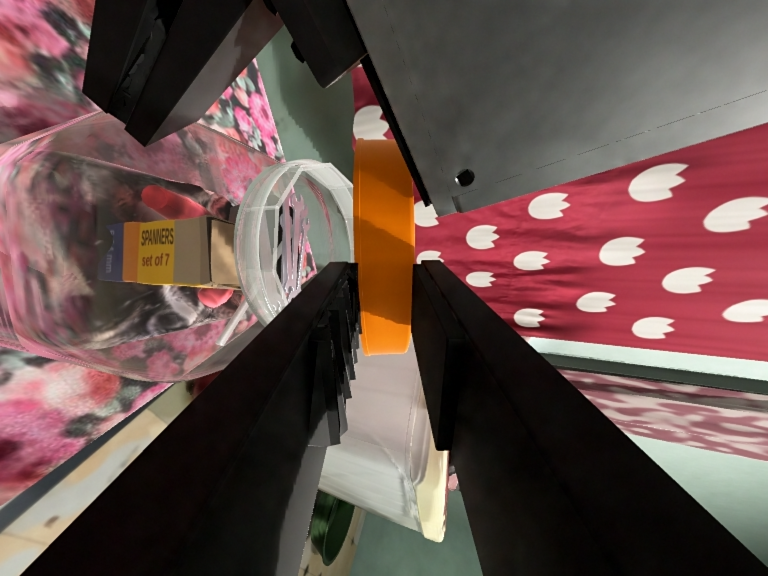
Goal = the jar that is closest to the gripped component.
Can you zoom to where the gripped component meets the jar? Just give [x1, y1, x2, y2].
[170, 110, 500, 440]
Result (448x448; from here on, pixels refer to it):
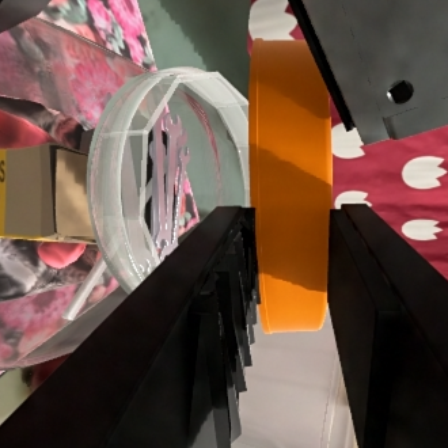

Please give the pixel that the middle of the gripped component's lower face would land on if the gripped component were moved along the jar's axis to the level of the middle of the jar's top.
(226, 196)

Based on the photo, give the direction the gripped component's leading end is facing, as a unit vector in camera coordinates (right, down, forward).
[-1.00, 0.02, -0.01]

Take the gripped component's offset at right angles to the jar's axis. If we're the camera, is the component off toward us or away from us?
toward us

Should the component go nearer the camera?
No

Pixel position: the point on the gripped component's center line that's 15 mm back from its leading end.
(300, 195)

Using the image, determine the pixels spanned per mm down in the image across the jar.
2.2

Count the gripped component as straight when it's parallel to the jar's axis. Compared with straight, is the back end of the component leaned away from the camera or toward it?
Away from the camera

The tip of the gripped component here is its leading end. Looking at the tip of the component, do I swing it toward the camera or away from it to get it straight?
Away

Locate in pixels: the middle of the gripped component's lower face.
(265, 196)

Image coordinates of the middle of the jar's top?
(228, 198)

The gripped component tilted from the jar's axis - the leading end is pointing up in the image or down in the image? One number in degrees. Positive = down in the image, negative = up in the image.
1

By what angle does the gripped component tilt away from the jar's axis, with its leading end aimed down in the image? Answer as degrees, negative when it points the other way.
1

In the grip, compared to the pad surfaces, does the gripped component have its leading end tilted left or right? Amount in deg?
89° left

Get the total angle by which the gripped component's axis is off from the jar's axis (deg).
20
